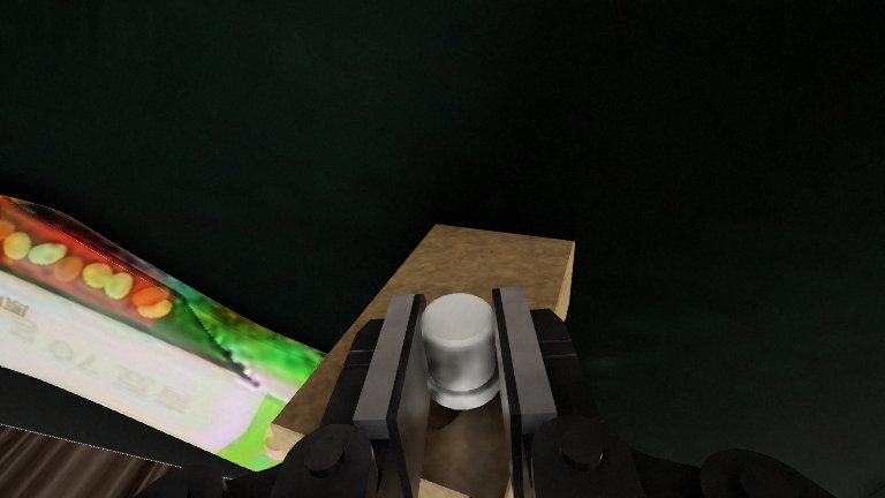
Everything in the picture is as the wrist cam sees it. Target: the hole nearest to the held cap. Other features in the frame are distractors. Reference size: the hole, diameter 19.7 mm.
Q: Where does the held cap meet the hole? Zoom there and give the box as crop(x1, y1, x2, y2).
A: crop(310, 208, 600, 498)
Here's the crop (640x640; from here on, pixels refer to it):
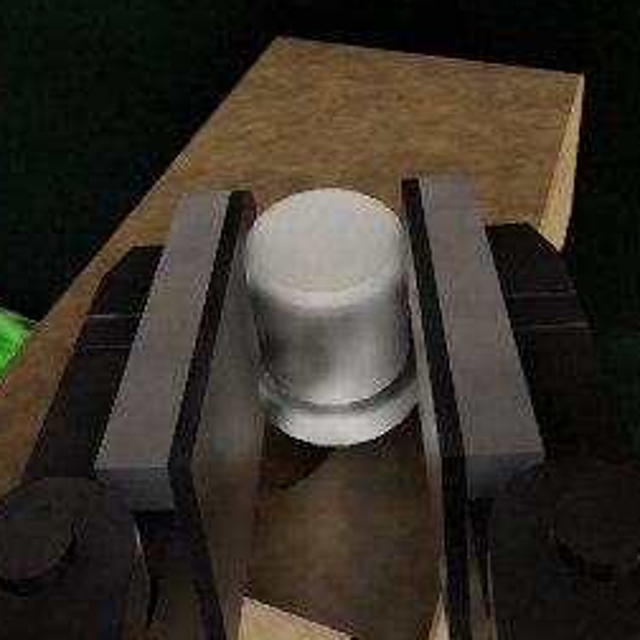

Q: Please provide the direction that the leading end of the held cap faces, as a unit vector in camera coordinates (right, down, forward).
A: [0.09, 0.81, 0.58]

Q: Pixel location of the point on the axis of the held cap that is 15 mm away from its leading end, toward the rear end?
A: [327, 268]

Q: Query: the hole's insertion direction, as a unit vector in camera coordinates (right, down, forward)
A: [0.08, 0.85, 0.53]

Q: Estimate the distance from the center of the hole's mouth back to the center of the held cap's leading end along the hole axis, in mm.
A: 3.7 mm

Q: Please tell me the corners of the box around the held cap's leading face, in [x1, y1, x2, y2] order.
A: [249, 302, 425, 447]

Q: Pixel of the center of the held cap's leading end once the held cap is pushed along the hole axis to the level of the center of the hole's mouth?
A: [338, 393]

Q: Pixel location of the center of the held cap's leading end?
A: [336, 369]

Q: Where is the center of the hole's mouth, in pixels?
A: [250, 412]

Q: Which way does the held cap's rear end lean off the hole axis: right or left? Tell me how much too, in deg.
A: left, 1°

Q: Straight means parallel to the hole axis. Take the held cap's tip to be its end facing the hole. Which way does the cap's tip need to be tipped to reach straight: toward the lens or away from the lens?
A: Toward the lens, by 3°.

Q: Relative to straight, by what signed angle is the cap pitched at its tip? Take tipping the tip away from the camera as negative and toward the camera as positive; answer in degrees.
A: -3°

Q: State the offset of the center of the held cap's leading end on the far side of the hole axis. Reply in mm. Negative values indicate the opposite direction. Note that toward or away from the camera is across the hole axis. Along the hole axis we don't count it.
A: +1.0
